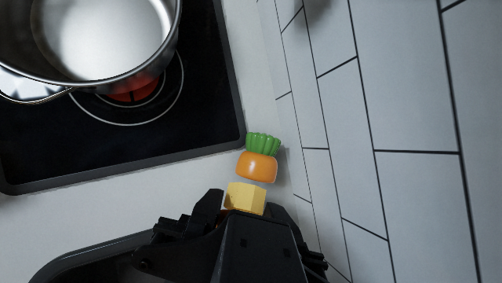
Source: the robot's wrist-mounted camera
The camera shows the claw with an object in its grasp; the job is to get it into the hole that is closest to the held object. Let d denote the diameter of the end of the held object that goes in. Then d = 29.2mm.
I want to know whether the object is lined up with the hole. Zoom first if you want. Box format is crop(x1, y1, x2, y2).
crop(180, 140, 280, 240)
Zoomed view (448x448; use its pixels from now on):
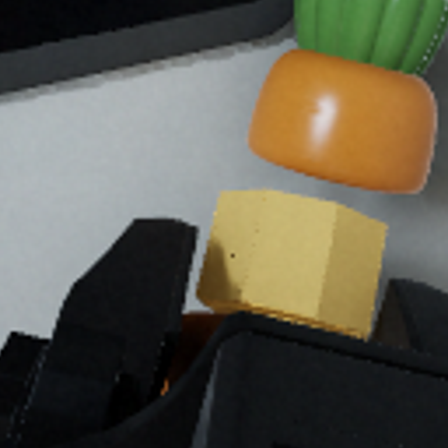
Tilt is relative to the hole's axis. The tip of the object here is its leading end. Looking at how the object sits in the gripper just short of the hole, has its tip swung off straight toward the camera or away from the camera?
Its tip has swung 21° away from the camera.
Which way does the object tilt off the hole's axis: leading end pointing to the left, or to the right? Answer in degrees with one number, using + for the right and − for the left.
-2
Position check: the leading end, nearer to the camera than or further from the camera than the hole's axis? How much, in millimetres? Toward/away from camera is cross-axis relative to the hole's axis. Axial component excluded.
Hard to tell from this view: probably between 35.0 mm nearer and 9.0 mm nearer. I'd look again from closer, or from another side.
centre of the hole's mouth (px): [332, 172]
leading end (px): [303, 215]
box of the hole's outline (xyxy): [258, 152, 408, 193]
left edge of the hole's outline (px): [257, 153]
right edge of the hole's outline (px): [408, 191]
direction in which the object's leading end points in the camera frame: [0.20, -0.89, 0.41]
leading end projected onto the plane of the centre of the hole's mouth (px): [312, 180]
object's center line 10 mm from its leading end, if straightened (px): [290, 272]
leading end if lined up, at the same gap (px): [325, 203]
